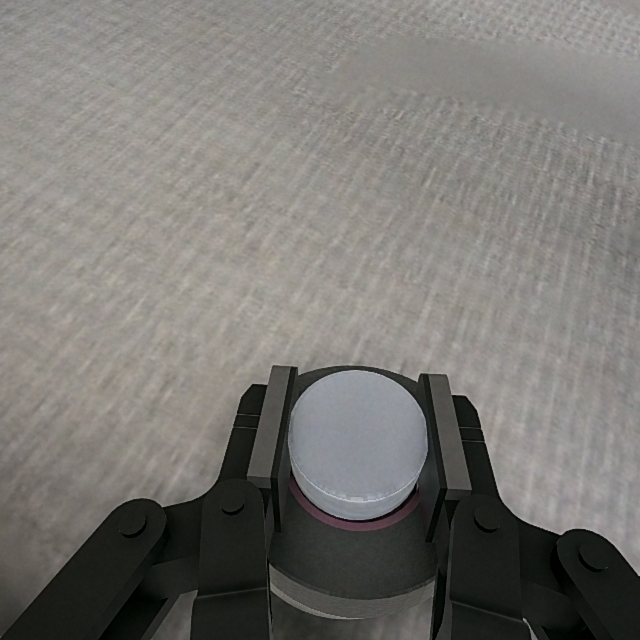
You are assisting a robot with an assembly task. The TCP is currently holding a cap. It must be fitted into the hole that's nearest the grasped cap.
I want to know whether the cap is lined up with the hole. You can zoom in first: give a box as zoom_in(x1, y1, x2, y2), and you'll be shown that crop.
zoom_in(240, 310, 520, 590)
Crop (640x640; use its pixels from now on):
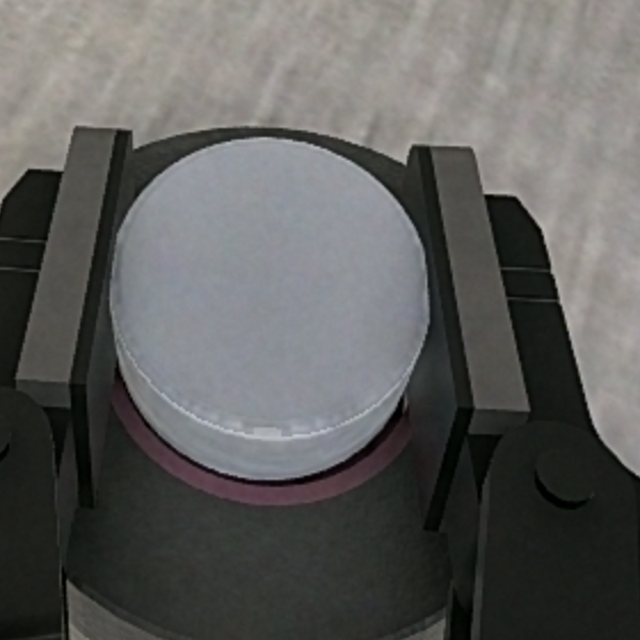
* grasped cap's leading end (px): [262, 331]
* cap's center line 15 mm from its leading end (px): [269, 278]
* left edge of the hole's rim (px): [119, 322]
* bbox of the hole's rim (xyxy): [117, 220, 414, 487]
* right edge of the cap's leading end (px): [409, 350]
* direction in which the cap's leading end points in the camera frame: [0.01, 0.60, 0.80]
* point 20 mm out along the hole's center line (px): [276, 241]
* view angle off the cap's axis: 22°
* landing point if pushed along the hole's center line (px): [261, 344]
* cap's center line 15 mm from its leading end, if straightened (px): [269, 256]
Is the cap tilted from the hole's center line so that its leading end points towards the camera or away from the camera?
away
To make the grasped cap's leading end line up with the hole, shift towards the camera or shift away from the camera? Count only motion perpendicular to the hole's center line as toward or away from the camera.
away
